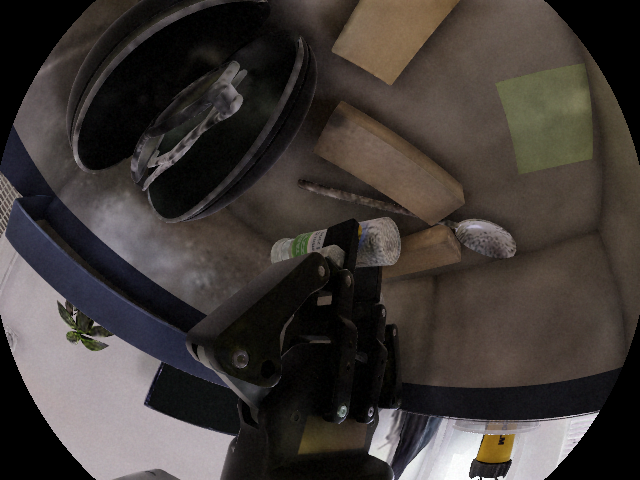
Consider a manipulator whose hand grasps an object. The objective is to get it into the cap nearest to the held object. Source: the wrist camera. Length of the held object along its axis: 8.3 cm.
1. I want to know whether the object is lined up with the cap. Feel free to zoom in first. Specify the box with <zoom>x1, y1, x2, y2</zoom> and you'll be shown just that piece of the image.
<zoom>250, 160, 410, 320</zoom>
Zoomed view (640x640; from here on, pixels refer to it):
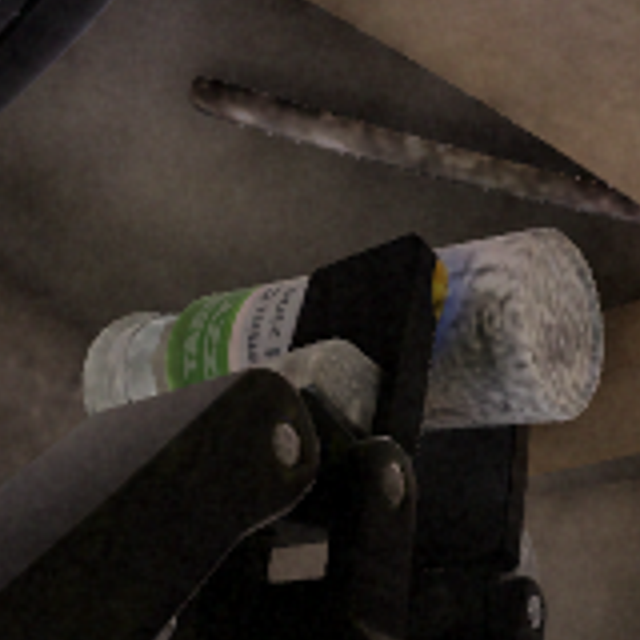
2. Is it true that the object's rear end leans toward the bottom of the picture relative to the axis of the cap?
Yes
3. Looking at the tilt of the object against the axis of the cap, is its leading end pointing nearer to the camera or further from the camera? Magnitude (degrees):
Nearer, 2 deg
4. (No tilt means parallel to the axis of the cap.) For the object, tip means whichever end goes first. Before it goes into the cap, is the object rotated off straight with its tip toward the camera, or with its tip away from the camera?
It's rotated with its tip toward the camera.
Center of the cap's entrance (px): (179, 379)
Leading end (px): (196, 370)
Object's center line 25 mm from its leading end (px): (283, 359)
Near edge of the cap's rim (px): (129, 400)
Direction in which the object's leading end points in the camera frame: [-0.71, 0.12, 0.69]
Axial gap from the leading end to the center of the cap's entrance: 6.2 mm
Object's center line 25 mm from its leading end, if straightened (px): (272, 338)
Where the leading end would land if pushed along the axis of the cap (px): (179, 377)
